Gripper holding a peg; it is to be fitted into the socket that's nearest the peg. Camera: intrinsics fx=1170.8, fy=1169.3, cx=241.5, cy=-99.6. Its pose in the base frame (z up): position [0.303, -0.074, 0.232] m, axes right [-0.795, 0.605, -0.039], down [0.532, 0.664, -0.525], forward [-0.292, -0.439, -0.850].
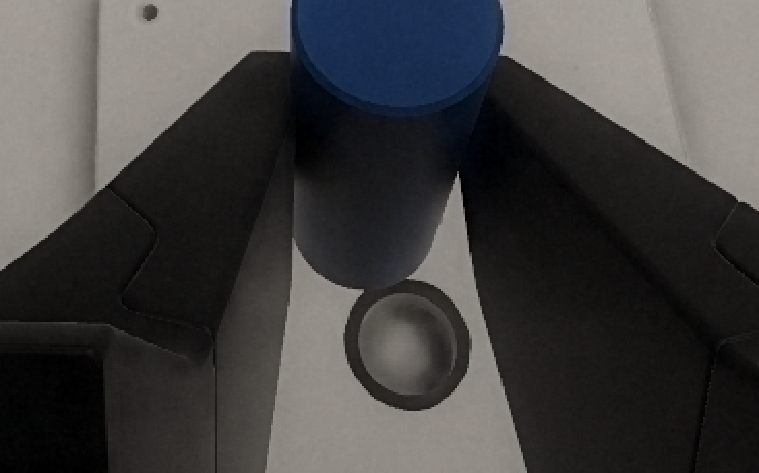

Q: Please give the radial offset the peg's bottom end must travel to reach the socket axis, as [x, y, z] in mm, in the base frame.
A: [-11.5, 4.8, 0.0]

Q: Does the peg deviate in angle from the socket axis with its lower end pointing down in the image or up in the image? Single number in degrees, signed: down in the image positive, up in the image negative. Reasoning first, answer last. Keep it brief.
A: Lower end at (362, 217)
30 mm back along its center line: (379, 113)
If it were straight, that would be at (378, 118)
The difference has a component of 5.4 px up in the image
At about 10.57 px/mm, that's 5.4 / 10.57 = 0.5 mm
Its top leans asin(0.5 / 30) = 1° that way, so its lower end points down in the image
So: 1

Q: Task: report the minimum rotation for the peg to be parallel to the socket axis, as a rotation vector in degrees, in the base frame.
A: [-1, 1, 0]

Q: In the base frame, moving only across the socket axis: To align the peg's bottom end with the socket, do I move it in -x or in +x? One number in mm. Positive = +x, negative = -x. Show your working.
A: Move right ≈ 12.1 mm, along [-0.80, 0.61, 0.00]
Move down in the image ≈ -3.2 mm, along [0.61, 0.80, 0.00]
x: 12.1 × -0.8 + -3.2 × 0.61 = -11.6 mm
So: -11.6

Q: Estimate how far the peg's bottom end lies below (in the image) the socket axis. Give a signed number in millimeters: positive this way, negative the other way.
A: 3.2

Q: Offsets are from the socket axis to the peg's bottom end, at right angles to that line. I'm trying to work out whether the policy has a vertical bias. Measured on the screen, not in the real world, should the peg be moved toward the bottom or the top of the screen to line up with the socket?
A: Top
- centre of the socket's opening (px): (407, 342)
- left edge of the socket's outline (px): (358, 342)
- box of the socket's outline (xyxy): [358, 292, 456, 394]
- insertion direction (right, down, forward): [0.04, 0.53, 0.85]
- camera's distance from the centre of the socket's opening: 22.0 cm
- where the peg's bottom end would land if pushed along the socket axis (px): (338, 362)
